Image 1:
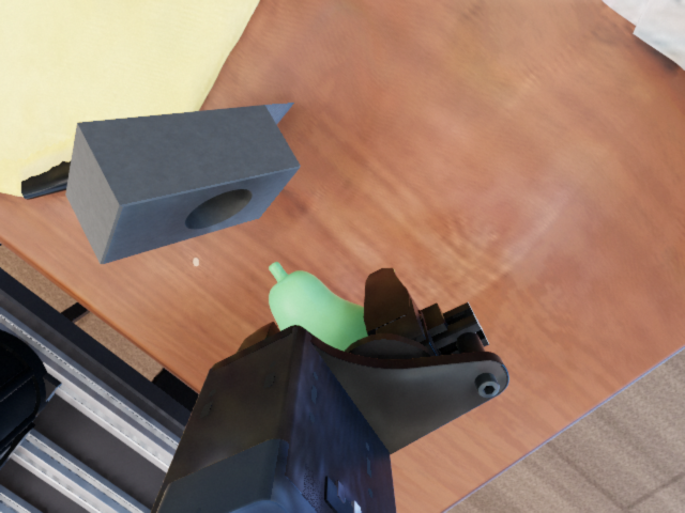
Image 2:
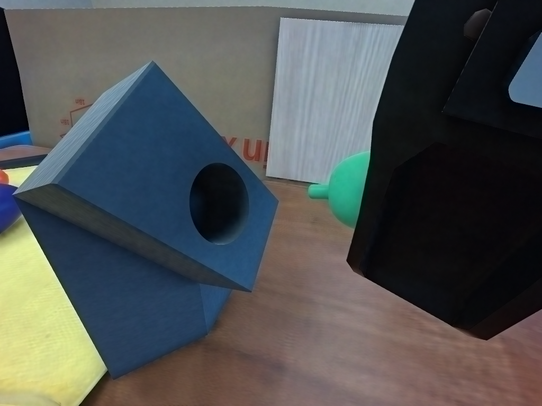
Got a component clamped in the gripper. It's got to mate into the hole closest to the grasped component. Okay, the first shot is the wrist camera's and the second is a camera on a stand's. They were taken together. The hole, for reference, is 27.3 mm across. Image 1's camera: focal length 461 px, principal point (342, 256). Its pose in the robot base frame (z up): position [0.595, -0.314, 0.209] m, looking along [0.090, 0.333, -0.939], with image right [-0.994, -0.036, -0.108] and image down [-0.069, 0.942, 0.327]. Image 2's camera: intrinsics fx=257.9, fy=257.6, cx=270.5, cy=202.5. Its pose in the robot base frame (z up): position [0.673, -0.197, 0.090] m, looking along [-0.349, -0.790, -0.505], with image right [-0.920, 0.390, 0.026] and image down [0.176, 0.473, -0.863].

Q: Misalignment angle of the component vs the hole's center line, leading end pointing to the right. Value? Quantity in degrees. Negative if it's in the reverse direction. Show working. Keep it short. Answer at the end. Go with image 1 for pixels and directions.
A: Leading end at (272, 263)
30 mm back along its center line: (320, 330)
If it were straight, that would be at (312, 335)
The difference has a component of 9.3 px to the right
At about 2.79 px/mm, that's 9.3 / 2.79 = 3.3 mm
Its back end leans asin(3.3 / 30) = 6° that way, so its leading end points to the left
Answer: -6

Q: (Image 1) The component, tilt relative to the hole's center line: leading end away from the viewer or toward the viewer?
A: Toward

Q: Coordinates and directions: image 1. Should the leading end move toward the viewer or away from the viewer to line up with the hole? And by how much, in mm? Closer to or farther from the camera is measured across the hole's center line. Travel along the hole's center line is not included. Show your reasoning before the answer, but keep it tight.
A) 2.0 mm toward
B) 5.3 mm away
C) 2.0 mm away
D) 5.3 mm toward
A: Image 1: leading end at (272, 263), hole at (219, 209)
Image 2: leading end at (309, 191), hole at (223, 203)
Let g be the gap along the axis, d the offset away from image 1's camera, and s the offset to the right in image 1
s ≈ 7.5 mm
In image 1 it looks 26.0 mm out along the axis: 0.94 g + 0.35 d - 0.01 s = 26.0
In image 2 it looks -1.5 mm across the axis (down is positive): 1.0 d + 0.06 s = -1.5
Solving: g = 28.5 mm, d = -2.0 mm
Answer: C
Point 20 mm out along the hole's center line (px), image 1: (244, 255)
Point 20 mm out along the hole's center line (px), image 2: (272, 199)
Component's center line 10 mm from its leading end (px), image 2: (343, 192)
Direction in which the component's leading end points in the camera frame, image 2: [-0.88, -0.03, 0.47]
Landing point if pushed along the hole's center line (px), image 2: (237, 198)
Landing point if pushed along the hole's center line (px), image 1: (236, 199)

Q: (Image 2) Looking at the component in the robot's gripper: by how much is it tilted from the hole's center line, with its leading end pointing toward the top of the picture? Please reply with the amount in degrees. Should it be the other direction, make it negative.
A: +6

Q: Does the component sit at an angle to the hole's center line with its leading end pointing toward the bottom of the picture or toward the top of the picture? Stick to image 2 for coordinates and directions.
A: Up
